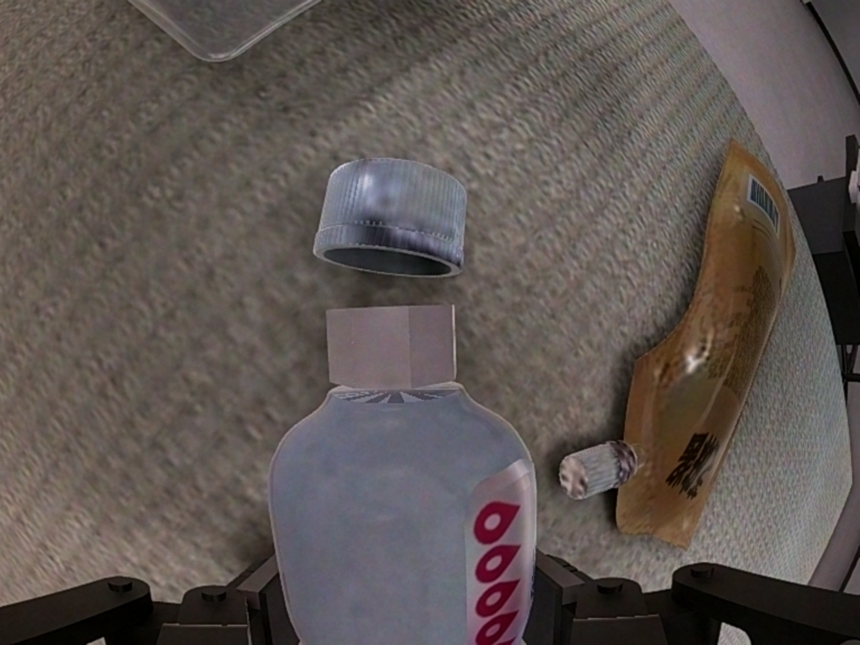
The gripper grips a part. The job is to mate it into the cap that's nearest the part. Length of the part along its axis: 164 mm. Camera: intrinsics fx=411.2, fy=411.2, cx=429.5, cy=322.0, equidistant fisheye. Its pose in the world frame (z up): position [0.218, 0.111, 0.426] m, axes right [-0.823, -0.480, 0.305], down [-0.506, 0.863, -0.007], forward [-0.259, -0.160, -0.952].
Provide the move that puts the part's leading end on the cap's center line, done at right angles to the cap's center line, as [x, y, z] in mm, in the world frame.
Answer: [1.2, 0.4, -4.5]
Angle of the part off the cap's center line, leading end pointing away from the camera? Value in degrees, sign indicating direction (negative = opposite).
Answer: -3.0
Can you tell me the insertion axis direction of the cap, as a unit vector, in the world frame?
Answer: [0.39, -0.92, 0.01]
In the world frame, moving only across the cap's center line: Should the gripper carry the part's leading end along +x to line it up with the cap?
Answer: Yes
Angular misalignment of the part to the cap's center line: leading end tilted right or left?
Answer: Left
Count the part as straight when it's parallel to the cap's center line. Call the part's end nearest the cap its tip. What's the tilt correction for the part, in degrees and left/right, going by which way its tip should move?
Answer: 9.1° right
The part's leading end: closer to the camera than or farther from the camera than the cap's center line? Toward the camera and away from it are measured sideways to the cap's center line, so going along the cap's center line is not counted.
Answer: Closer
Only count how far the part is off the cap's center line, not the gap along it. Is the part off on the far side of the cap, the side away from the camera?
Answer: No
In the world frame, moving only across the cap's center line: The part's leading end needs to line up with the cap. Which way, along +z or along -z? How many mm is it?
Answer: 4.5 mm -z
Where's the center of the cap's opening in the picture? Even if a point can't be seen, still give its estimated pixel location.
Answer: x=387, y=262
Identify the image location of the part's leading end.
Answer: x=392, y=306
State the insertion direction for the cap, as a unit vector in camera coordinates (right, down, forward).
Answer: [0.12, -0.99, 0.03]
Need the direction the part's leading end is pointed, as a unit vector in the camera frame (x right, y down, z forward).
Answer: [-0.03, -1.00, -0.04]
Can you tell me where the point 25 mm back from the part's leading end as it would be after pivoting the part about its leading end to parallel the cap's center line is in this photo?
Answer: x=377, y=433
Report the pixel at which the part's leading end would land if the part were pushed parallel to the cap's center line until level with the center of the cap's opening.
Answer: x=398, y=260
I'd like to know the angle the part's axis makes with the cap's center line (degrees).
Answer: 9.6
